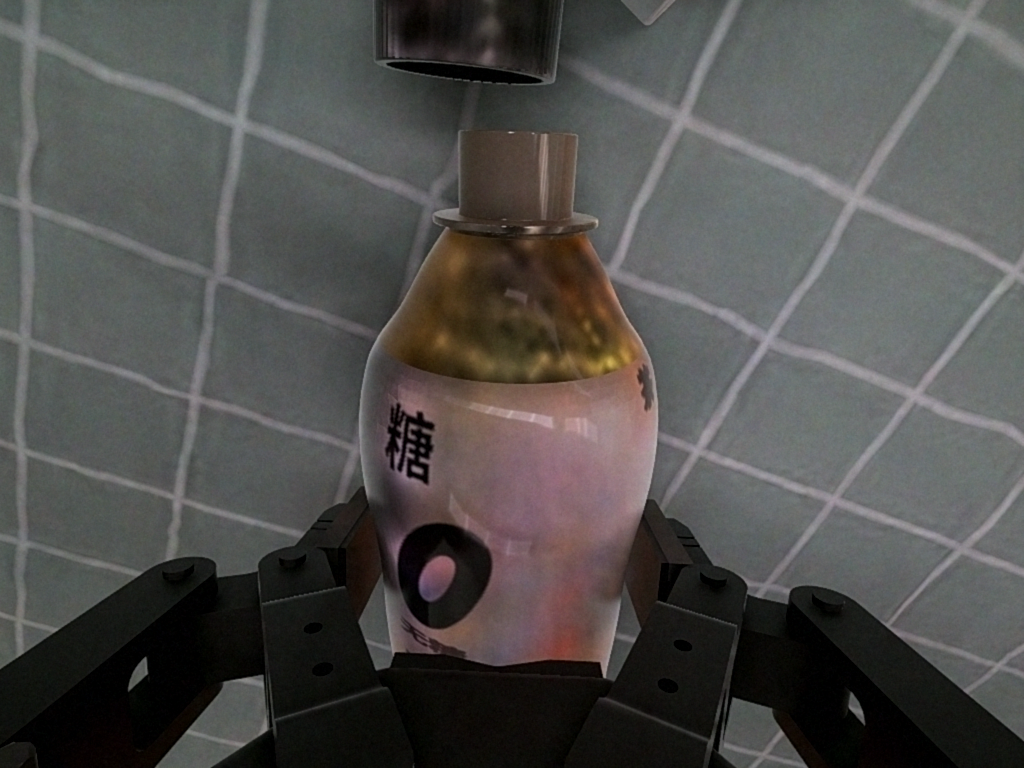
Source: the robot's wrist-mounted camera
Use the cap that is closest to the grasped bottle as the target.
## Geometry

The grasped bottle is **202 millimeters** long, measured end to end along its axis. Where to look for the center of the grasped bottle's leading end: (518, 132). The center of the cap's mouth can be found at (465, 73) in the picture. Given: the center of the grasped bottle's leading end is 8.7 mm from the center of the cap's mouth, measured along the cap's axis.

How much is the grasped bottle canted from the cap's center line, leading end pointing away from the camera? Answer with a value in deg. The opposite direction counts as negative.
+2
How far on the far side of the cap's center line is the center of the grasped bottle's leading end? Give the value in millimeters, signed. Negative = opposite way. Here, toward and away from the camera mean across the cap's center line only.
0
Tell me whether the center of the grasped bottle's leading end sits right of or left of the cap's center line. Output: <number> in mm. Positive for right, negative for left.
+10
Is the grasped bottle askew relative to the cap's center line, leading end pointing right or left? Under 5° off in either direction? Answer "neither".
neither
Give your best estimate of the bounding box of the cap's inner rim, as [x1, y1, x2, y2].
[386, 61, 542, 82]
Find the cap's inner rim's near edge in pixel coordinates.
(461, 64)
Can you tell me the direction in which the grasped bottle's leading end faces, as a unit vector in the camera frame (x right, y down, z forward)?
[0.03, -0.92, -0.39]
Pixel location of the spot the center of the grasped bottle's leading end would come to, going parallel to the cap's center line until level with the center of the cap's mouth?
(522, 78)
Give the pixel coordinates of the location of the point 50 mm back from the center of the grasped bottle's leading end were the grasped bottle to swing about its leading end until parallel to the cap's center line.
(498, 379)
